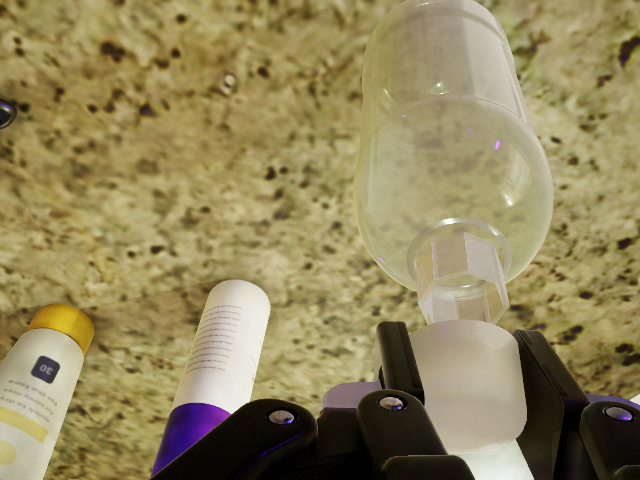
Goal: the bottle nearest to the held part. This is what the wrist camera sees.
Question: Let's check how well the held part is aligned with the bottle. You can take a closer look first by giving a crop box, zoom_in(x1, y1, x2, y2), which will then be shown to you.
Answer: zoom_in(290, 180, 590, 480)
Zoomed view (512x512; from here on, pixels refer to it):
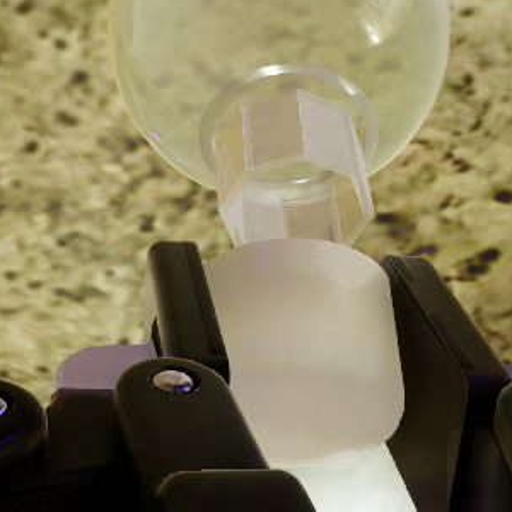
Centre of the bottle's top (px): (296, 213)
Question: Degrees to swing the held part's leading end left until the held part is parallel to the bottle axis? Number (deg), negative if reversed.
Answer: 1
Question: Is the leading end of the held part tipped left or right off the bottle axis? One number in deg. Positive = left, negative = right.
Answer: -1
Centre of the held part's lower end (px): (286, 296)
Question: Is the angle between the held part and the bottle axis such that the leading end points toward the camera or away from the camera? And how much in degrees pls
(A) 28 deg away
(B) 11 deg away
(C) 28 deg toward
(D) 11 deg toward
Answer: D
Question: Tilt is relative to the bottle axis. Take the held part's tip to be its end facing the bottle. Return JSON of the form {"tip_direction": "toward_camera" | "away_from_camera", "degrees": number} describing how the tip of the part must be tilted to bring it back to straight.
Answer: {"tip_direction": "away_from_camera", "degrees": 11}
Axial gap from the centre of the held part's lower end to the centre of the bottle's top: 16.7 mm
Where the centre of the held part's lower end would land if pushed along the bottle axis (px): (277, 214)
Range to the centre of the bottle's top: 18.5 cm
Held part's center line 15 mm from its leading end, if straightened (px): (295, 381)
